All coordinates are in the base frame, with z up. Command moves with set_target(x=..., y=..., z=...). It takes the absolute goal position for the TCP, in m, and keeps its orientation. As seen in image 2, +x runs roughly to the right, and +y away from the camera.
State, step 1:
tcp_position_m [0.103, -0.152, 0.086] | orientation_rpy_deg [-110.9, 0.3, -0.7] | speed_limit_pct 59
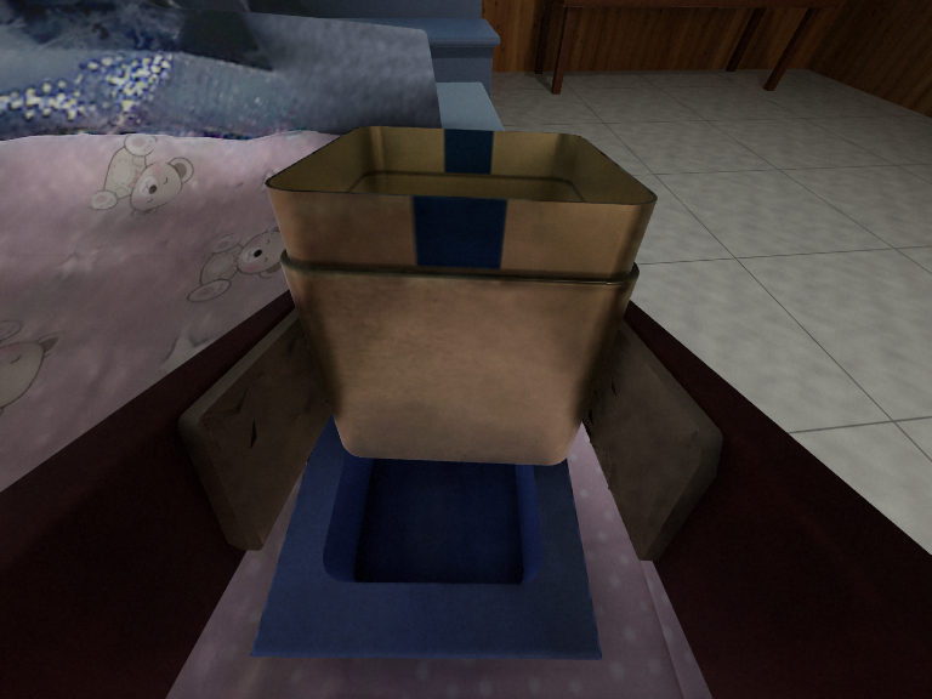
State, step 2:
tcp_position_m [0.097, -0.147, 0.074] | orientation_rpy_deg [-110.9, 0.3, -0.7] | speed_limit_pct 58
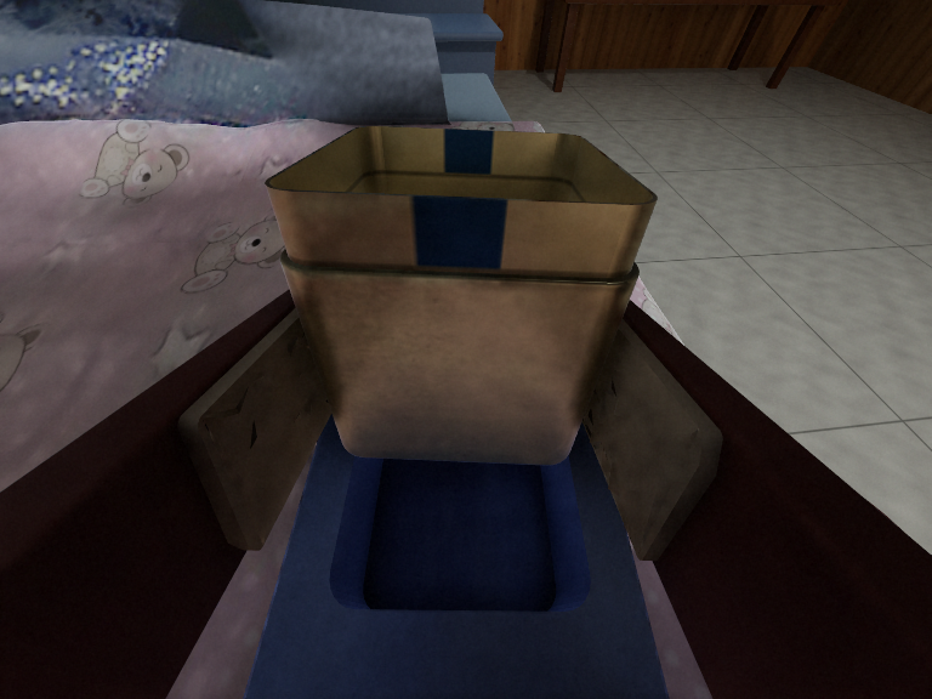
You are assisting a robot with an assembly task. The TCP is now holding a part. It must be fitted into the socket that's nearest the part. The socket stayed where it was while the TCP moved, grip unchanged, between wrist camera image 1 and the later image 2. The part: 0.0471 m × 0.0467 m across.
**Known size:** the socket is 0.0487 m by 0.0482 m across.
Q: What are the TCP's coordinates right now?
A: [0.097, -0.147, 0.074]
